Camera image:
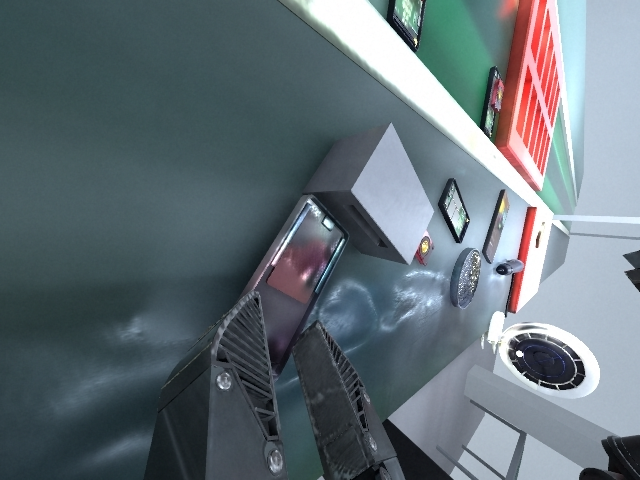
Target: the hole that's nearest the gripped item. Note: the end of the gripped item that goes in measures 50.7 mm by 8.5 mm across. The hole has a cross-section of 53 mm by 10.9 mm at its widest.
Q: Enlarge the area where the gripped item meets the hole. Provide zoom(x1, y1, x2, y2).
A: zoom(200, 120, 450, 370)
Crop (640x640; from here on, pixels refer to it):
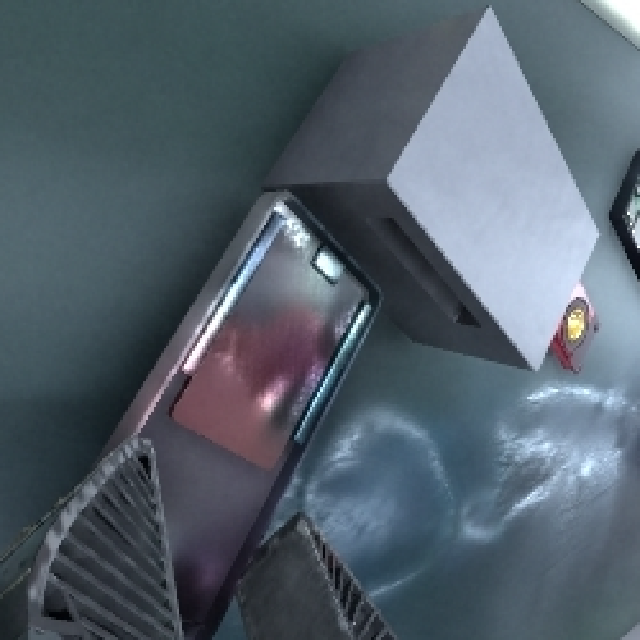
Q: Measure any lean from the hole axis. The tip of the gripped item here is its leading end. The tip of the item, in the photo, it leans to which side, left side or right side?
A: left
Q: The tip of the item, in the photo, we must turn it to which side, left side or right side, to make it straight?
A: right
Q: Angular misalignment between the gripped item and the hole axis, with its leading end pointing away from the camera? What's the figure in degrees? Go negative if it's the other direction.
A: +1
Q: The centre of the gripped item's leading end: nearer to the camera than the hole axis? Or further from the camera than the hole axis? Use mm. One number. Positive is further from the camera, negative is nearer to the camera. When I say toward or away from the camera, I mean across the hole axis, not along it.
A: -2.4
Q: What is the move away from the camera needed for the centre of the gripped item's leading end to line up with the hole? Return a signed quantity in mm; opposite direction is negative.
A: +2.4
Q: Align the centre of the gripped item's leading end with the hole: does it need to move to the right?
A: Yes
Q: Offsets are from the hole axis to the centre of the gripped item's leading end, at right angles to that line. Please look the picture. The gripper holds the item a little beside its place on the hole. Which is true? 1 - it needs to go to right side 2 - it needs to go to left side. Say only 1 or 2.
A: 1
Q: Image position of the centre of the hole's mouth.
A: (426, 276)
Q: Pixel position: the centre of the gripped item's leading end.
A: (331, 244)
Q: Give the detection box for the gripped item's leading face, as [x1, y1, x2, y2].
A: [271, 187, 383, 291]
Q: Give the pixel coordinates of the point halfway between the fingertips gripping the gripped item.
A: (193, 500)
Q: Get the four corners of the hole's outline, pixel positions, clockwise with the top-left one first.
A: (361, 216), (392, 217), (483, 328), (453, 322)
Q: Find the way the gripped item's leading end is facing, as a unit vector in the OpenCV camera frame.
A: [0.47, -0.84, 0.27]
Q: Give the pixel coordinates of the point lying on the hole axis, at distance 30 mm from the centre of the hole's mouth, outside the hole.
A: (377, 368)
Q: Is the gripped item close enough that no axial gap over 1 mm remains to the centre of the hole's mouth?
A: No
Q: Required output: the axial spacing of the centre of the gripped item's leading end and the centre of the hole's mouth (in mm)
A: 6.4
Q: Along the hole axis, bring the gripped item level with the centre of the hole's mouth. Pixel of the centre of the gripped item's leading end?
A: (342, 225)
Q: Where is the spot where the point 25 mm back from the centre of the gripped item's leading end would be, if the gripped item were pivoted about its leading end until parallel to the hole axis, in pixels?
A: (285, 319)
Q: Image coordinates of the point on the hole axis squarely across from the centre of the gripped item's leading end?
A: (416, 295)
